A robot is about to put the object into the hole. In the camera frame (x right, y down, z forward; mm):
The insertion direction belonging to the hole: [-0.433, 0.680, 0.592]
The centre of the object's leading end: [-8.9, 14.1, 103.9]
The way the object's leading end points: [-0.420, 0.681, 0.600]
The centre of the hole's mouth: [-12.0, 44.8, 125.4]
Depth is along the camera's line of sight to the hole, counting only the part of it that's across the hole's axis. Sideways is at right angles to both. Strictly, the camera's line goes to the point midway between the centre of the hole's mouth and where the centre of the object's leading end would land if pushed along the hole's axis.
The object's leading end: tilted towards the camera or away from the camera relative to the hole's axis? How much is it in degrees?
1° away
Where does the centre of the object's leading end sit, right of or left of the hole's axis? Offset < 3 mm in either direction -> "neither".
left
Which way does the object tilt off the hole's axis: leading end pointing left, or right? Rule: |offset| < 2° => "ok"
ok
